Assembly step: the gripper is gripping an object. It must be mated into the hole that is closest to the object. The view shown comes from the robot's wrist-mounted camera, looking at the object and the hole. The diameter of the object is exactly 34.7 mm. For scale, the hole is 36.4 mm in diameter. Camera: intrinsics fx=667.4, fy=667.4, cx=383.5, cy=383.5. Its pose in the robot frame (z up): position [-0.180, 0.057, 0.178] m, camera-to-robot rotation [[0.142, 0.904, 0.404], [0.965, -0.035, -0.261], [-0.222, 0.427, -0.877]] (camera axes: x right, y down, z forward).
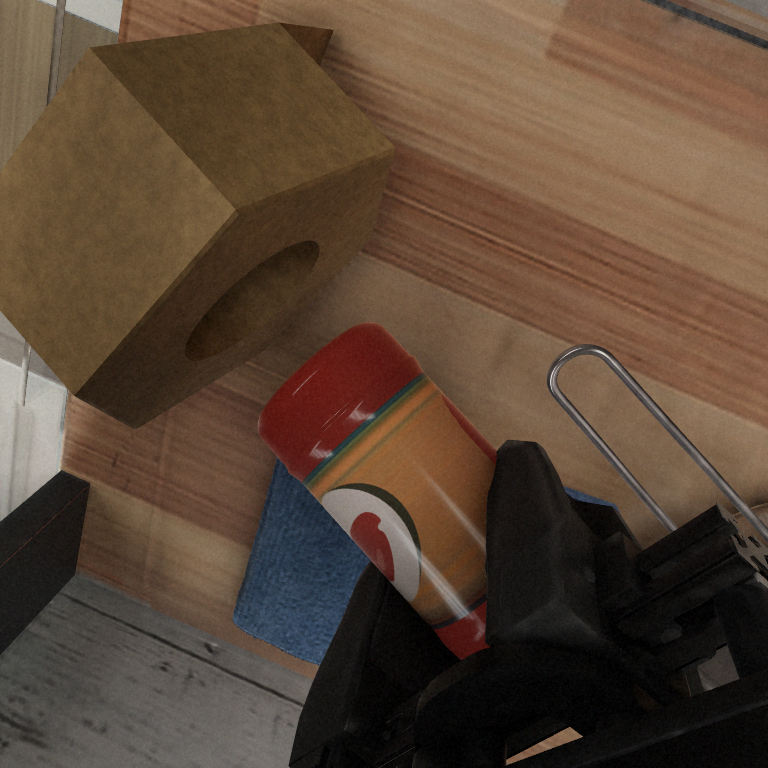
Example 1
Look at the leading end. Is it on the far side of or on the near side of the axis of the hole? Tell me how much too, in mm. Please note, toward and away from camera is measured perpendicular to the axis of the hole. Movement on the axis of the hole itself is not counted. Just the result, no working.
Near side, 2.6 mm
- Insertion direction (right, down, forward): [-0.67, -0.74, 0.06]
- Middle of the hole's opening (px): (254, 302)

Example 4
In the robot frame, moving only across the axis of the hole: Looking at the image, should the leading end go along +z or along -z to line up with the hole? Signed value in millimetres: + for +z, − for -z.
-2.4
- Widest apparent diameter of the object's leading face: 154 px
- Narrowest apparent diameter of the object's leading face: 25 px

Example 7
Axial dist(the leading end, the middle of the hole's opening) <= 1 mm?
No
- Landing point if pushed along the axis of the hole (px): (250, 301)
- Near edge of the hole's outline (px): (236, 281)
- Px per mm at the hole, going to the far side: 1.3

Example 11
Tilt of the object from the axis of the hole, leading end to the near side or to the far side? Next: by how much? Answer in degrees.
Far side, 1 deg

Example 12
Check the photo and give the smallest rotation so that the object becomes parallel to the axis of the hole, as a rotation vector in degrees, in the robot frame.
[0, 1, -1]

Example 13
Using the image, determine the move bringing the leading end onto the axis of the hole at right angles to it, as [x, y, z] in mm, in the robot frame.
[1.1, -0.4, -2.4]
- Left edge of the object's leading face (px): (254, 422)
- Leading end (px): (312, 370)
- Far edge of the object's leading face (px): (320, 378)
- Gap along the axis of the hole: 19.3 mm
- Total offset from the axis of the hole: 2.7 mm
